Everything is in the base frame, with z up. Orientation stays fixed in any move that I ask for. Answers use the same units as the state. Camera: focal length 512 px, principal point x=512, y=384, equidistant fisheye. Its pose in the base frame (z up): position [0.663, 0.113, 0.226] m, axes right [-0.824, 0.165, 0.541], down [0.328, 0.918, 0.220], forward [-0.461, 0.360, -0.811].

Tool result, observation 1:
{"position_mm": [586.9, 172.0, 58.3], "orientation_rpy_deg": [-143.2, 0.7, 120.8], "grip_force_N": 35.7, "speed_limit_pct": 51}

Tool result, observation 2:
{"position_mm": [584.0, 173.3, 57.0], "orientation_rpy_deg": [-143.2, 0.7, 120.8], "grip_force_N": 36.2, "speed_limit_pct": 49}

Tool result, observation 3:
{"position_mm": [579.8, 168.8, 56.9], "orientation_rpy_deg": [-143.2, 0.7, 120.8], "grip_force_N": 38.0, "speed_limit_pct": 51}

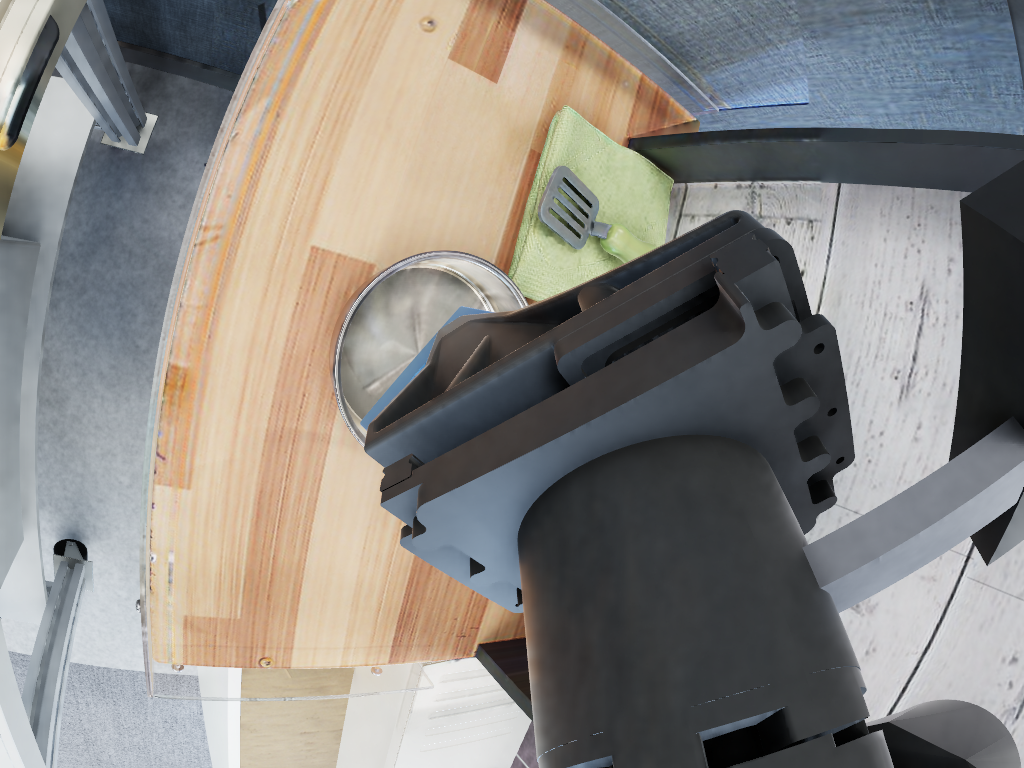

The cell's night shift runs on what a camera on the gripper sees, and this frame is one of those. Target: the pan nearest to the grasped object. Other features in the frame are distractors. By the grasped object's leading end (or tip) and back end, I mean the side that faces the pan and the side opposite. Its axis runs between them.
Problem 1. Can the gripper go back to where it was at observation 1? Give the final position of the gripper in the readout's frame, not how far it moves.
[586.9, 172.0, 58.3]
